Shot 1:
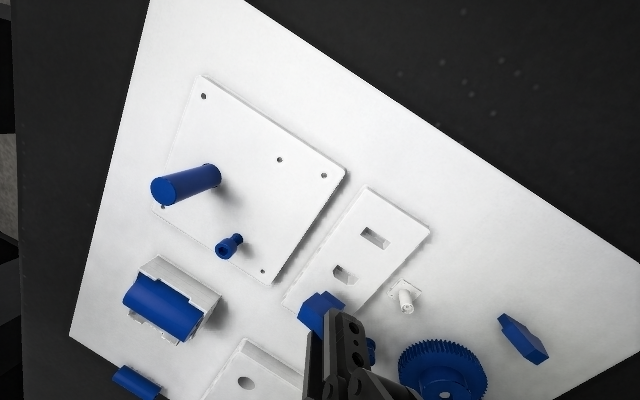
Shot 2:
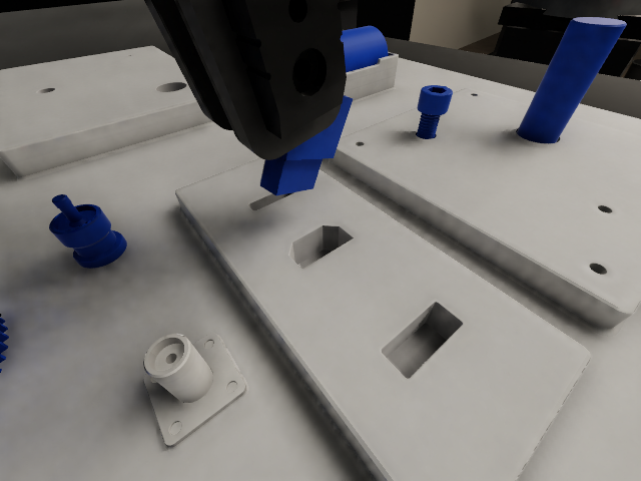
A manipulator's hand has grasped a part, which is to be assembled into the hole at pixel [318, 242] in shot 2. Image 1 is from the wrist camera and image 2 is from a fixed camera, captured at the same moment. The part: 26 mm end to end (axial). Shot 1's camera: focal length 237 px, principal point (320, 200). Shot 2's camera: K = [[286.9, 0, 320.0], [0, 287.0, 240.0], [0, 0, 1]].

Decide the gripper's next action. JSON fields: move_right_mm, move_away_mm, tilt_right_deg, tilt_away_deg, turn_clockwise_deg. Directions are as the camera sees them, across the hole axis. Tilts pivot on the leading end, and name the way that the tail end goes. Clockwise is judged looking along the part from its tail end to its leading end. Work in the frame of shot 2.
{"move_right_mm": 7.9, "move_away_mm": -10.3, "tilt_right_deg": -20, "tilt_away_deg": -14, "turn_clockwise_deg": 0}
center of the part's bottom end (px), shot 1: (333, 302)
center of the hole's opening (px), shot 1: (344, 276)
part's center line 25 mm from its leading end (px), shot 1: (314, 320)
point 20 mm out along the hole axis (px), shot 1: (341, 295)
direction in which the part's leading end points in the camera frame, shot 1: [0.51, -0.06, 0.86]
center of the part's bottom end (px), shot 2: (285, 185)
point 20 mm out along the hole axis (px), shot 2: (316, 185)
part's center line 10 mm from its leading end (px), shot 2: (294, 151)
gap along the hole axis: 0.0135 m
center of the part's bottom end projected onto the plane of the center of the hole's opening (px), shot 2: (290, 221)
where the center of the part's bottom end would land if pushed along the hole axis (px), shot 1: (335, 289)
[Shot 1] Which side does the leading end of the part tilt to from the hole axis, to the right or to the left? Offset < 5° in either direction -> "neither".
right
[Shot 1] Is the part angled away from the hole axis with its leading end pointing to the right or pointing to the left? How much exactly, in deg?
right, 22°
